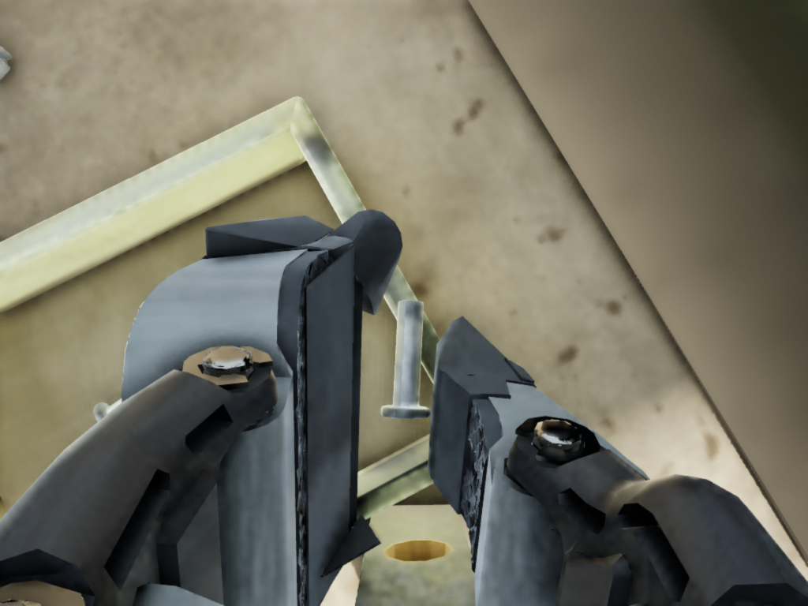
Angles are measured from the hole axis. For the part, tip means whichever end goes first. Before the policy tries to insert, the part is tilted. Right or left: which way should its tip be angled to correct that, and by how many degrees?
Right, 4 degrees
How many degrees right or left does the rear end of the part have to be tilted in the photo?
4° left.
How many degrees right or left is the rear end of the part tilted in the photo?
4° right.
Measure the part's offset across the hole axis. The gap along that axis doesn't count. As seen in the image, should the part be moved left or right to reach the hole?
Right
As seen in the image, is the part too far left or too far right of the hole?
Too far left
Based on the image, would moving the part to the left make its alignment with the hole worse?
Yes
